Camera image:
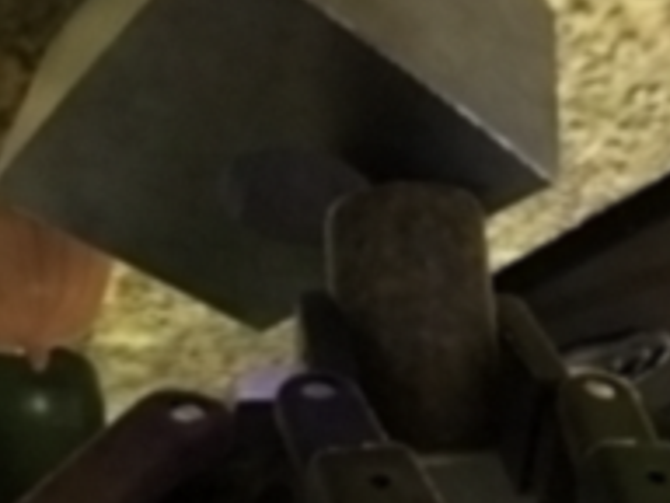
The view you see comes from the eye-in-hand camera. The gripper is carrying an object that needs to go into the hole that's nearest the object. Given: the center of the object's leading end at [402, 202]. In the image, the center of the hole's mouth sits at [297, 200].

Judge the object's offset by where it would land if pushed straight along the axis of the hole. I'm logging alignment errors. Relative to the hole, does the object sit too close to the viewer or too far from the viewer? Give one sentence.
It sits too close to the viewer.
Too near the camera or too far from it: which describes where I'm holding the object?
Too near the camera.
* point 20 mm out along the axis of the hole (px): [281, 284]
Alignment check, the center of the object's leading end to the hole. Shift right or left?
left
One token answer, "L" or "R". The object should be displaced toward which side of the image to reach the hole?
L
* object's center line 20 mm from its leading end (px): [410, 306]
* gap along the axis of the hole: 4.2 mm
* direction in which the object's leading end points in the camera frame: [-0.04, -0.99, 0.15]
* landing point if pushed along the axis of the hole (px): [405, 185]
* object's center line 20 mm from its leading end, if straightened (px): [391, 292]
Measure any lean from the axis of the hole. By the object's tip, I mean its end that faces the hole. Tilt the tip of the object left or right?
Right
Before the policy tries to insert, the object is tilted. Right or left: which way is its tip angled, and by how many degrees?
Left, 12 degrees
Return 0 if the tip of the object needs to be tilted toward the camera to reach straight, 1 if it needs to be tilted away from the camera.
1
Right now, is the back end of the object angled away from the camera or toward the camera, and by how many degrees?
Away from the camera, 16 degrees
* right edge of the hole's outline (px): [379, 213]
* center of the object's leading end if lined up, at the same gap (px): [294, 216]
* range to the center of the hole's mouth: 18.5 cm
